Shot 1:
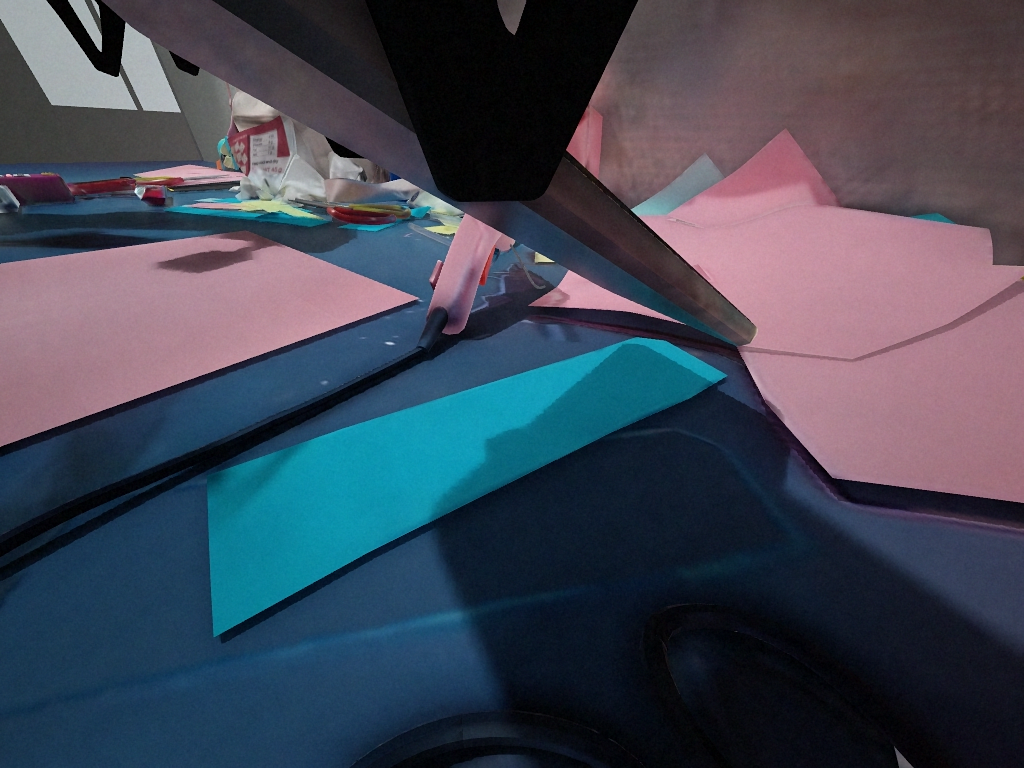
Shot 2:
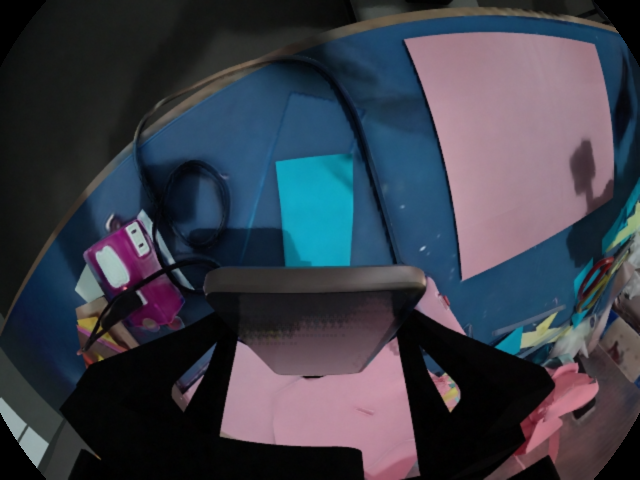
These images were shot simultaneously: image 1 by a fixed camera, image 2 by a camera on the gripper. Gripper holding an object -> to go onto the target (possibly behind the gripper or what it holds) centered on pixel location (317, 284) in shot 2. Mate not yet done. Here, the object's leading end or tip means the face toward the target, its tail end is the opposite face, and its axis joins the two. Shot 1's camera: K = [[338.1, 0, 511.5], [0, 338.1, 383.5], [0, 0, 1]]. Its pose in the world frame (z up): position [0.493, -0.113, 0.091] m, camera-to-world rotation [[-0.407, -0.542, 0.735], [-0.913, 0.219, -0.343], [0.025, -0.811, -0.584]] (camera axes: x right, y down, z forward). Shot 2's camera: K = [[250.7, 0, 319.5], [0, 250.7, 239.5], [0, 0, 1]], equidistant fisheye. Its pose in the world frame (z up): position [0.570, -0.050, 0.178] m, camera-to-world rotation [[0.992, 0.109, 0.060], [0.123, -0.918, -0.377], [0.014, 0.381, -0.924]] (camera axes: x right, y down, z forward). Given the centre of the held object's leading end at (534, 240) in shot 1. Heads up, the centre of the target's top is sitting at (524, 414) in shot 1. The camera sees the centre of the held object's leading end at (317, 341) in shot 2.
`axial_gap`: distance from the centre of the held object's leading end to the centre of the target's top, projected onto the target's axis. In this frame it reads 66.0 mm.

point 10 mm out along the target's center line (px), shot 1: (525, 394)
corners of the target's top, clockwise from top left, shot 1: (213, 470), (644, 330), (734, 375), (193, 645)
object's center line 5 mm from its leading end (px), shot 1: (541, 222)
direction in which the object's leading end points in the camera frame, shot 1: [-0.41, 0.86, 0.31]
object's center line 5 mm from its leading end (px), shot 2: (317, 349)
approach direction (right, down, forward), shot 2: [-0.01, -0.38, 0.92]
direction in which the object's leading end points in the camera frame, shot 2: [-0.02, -0.77, 0.64]
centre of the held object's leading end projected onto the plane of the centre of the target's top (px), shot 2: (317, 284)
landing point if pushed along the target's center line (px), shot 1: (523, 414)
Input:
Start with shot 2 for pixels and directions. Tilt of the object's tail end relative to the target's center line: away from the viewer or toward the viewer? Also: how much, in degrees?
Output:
away, 28°
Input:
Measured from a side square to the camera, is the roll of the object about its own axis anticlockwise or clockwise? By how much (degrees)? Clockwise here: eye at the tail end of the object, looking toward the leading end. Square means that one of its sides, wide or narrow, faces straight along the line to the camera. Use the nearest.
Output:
0°
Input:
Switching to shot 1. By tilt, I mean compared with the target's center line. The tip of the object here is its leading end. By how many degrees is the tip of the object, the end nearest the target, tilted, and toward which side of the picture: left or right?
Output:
22° to the left
